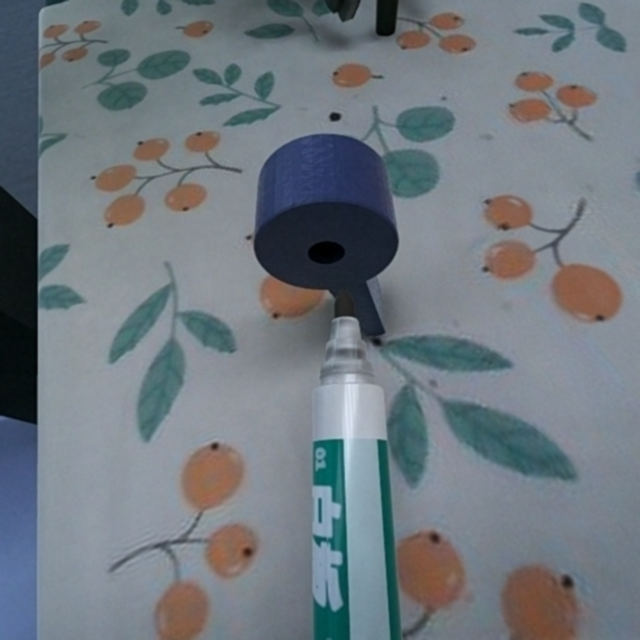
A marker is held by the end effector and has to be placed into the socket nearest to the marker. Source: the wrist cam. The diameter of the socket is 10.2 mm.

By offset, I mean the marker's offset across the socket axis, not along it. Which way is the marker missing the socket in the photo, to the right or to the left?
It's missing it to the right.

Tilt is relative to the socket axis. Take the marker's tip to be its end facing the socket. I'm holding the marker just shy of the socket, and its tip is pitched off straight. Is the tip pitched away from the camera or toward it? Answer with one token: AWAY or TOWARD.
TOWARD

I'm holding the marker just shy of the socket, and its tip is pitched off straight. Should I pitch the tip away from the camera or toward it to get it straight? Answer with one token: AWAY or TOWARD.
AWAY
